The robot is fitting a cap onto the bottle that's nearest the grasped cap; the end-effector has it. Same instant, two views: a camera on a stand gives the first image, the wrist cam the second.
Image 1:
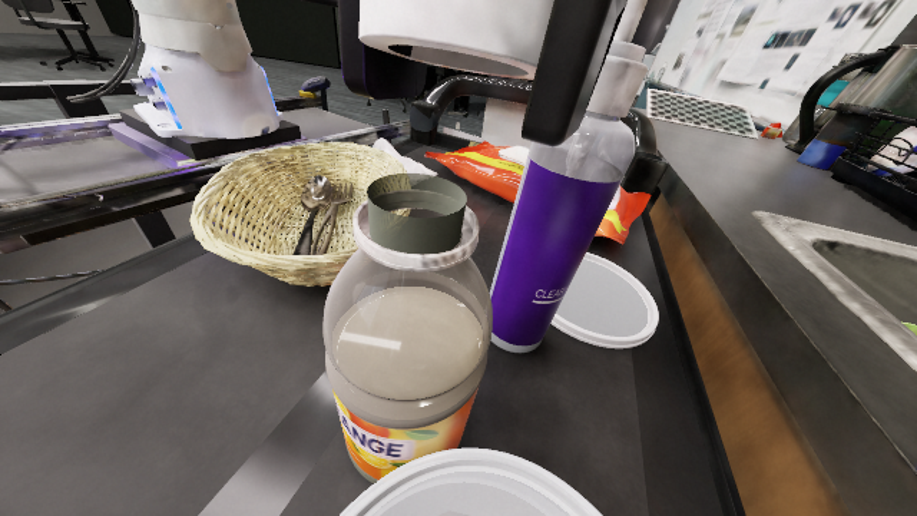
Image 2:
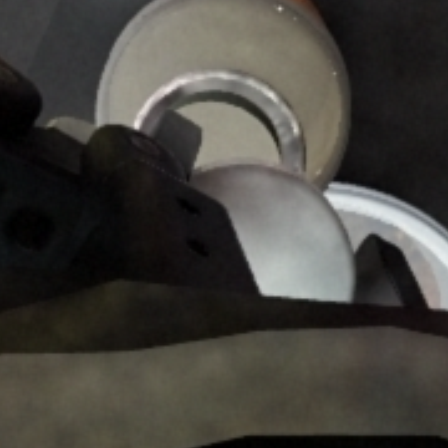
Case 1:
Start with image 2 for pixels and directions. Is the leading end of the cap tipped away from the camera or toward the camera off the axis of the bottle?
Away

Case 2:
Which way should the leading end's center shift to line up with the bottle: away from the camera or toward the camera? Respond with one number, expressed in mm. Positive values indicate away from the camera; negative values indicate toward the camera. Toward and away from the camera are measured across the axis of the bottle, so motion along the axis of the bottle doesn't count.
-6.8

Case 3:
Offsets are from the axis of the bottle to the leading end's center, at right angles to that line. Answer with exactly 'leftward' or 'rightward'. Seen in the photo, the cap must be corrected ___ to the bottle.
leftward

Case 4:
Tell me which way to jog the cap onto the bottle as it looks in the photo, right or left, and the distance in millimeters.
Left, 6.5 millimeters
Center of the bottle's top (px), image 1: [419, 217]
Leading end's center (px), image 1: [459, 62]
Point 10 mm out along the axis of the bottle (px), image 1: [421, 183]
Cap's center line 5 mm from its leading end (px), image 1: [463, 28]
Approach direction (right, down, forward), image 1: [-0.13, 0.78, 0.61]
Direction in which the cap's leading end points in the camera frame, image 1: [-0.16, 0.86, 0.48]
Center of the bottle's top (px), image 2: [216, 163]
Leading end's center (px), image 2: [240, 269]
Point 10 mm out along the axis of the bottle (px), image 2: [213, 176]
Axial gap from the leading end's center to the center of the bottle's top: 37.4 mm
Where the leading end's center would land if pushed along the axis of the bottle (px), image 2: [245, 201]
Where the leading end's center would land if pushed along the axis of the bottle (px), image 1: [440, 233]

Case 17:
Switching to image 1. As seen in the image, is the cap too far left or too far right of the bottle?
Too far right
